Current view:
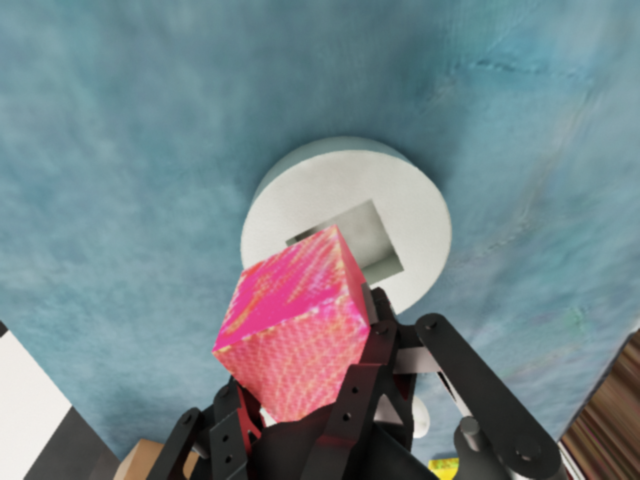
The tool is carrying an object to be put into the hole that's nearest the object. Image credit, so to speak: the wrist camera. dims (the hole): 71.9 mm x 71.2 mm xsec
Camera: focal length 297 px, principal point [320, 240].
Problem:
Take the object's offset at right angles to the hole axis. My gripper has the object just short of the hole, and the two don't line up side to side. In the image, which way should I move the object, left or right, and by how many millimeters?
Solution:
Right, 28 mm

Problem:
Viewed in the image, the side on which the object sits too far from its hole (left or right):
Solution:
Left

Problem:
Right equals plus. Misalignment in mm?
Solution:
-28 mm

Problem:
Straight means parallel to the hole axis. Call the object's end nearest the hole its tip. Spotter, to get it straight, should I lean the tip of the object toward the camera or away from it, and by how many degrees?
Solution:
Toward the camera, 5°
